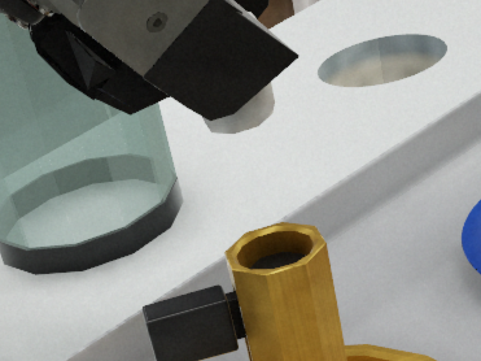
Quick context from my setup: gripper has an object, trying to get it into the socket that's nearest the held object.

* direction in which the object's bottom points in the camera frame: [0.30, 0.80, 0.52]
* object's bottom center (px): (239, 119)
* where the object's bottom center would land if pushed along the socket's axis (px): (266, 246)
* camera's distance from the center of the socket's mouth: 28.1 cm
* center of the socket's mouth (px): (274, 246)
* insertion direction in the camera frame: [0.30, 0.81, 0.51]
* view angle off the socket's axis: 60.9°
